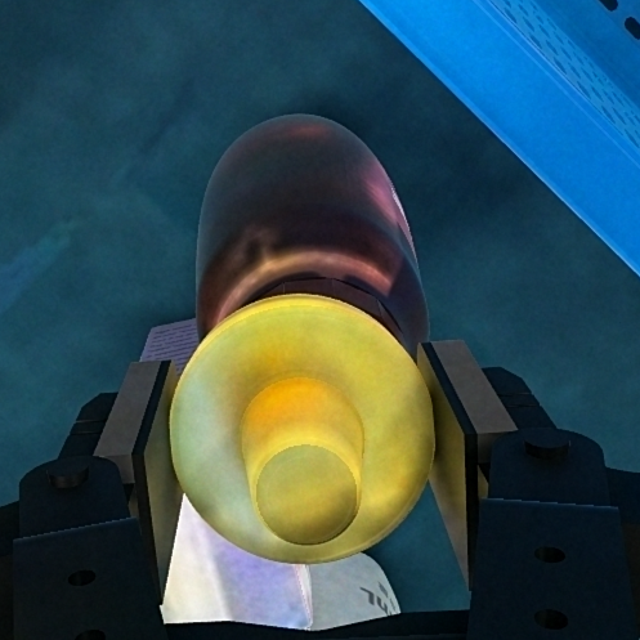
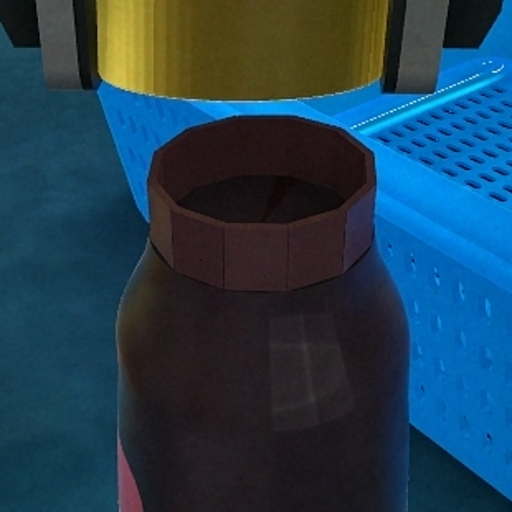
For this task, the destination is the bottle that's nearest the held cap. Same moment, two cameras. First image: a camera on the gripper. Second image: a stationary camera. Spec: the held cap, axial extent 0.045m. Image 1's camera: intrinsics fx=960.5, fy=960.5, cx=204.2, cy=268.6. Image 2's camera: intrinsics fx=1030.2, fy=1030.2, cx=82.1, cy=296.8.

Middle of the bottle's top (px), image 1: (317, 386)
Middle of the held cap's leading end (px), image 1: (299, 415)
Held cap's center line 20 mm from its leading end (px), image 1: (301, 444)
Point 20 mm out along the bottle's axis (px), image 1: (322, 438)
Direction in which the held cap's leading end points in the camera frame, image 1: [0.08, -0.06, 1.00]
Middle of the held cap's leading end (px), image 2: (238, 70)
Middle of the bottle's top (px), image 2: (260, 167)
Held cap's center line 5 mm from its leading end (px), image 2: (239, 34)
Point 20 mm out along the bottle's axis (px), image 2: (262, 41)
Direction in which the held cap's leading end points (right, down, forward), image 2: [0.03, 0.92, 0.40]
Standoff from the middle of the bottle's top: 14.8 mm
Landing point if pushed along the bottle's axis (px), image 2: (238, 160)
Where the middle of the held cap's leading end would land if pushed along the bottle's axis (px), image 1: (297, 378)
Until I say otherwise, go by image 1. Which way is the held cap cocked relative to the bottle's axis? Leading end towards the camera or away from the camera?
Away
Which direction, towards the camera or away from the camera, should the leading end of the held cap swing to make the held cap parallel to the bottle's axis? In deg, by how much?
14° towards
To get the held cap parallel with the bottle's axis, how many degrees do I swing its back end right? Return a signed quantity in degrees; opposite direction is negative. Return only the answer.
-1
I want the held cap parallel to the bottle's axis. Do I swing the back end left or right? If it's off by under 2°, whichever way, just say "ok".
ok
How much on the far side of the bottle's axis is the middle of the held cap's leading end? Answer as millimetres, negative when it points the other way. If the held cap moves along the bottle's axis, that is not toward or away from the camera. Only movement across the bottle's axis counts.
-1.9
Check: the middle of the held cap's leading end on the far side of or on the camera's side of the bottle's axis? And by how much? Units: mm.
1.9 mm to the camera's side
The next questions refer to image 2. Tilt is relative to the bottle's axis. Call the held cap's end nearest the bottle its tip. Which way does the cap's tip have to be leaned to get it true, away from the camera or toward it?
Away
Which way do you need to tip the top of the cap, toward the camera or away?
toward
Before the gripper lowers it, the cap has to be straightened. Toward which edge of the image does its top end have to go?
Left
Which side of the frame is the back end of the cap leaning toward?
Right
